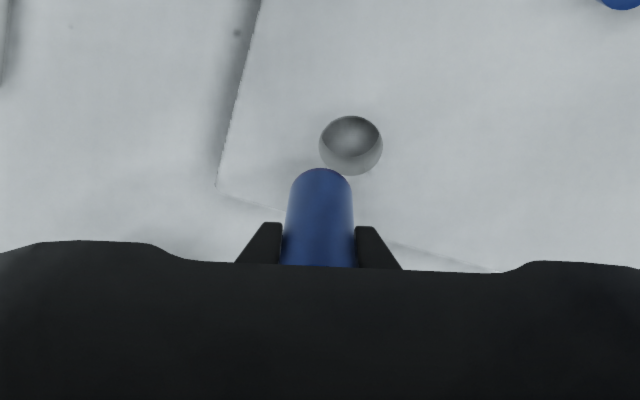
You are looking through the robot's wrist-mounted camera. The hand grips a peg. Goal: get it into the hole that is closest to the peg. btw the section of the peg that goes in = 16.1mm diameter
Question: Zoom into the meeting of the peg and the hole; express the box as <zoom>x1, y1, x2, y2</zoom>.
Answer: <zoom>210, 90, 430, 310</zoom>
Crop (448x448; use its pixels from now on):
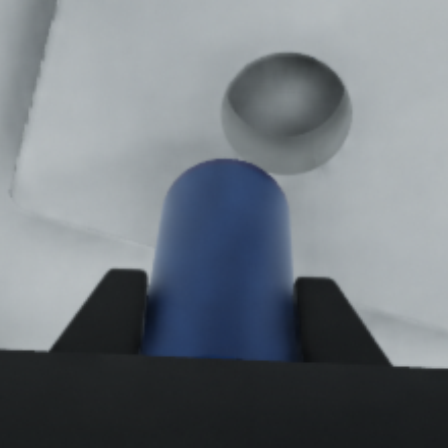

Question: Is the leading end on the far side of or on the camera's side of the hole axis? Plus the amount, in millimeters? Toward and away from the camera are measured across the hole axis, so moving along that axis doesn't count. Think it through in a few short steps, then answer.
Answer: Leading end at (225, 217), hole at (286, 115)
Gap along the axis ≈ 12.8 mm
Pushed straight in, it lands at (228, 176)
Its miss has a component of 62.4 px away from the camera
Scale that way ≈ 7.09 px/mm
Offset = 62.4 / 7.09 = 8.8 mm
Final answer: 8.8 mm to the far side

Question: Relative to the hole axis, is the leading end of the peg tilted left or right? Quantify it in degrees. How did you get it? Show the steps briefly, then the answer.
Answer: Leading end at (225, 217)
30 mm back along its center line: (219, 331)
If it were straight, that would be at (218, 338)
The difference has a component of 0.8 px right
At about 9.57 px/mm, that's 0.8 / 9.57 = 0.1 mm
Its back end leans asin(0.1 / 30) = 0° that way
Final answer: 0°
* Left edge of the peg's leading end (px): (161, 216)
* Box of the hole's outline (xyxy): [221, 53, 350, 174]
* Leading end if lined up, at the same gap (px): (287, 152)
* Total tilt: 2°
